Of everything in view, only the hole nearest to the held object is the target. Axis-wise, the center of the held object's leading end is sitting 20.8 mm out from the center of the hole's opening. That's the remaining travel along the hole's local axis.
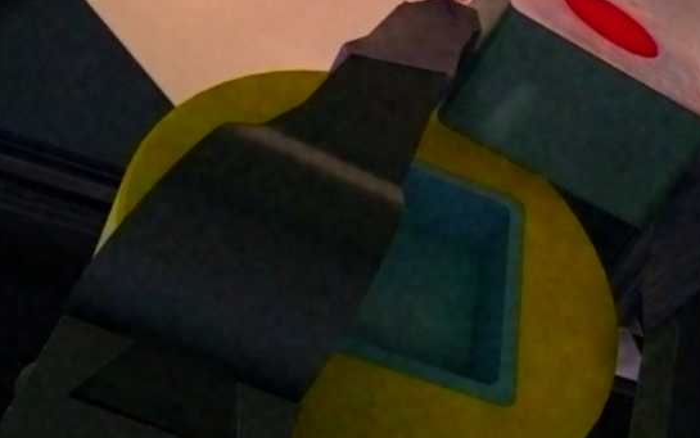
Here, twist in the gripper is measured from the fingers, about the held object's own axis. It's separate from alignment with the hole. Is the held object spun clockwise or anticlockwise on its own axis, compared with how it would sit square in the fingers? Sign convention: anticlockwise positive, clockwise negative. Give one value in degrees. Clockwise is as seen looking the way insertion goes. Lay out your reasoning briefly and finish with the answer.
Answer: Across its leading end, its midline runs from (443, 70) to (631, 173)
Square in the fingers, that would run from (443, 72) to (631, 171)
So it's rolled about 2° clockwise
Final answer: -2

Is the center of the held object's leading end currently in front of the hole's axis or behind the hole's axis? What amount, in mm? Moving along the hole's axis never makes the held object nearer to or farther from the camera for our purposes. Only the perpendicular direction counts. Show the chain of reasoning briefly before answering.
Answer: Leading end at (540, 123), hole at (394, 247)
Gap along the axis ≈ 20.8 mm
Pushed straight in, it lands at (485, 205)
Its miss has a component of 84.4 px away from the viewer
Scale that way ≈ 4.04 px/mm
Offset = 84.4 / 4.04 = 20.9 mm
Final answer: 20.9 mm behind

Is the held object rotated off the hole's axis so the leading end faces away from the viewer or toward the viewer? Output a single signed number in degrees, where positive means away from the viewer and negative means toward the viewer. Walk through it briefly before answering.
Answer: Leading end at (540, 123)
20 mm back along its center line: (606, 28)
If it were straight, that would be at (599, 34)
The difference has a component of 11.1 px away from the viewer
At about 2.92 px/mm, that's 11.1 / 2.92 = 3.8 mm
Its rear end leans asin(3.8 / 20) = 11° that way, so its leading end points toward the viewer
Final answer: -11

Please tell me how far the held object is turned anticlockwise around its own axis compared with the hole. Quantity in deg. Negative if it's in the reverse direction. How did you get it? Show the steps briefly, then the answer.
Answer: Across its leading end, its midline runs from (443, 70) to (631, 173)
Matched to the hole, that would run from (443, 73) to (631, 170)
So it's rolled about 4° clockwise
Final answer: -4

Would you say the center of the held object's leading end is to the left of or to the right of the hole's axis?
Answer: Right

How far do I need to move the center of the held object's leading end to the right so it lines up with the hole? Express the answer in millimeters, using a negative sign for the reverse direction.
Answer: -9.0

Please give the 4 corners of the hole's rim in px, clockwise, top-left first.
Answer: (303, 124), (511, 206), (498, 388), (241, 301)

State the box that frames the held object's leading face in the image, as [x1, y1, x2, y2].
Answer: [433, 28, 642, 234]

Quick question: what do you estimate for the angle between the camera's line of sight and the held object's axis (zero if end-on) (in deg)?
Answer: 67

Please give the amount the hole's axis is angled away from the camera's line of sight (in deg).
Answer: 46

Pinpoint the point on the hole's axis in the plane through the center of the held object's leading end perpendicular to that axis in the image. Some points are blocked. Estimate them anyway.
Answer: (449, 158)
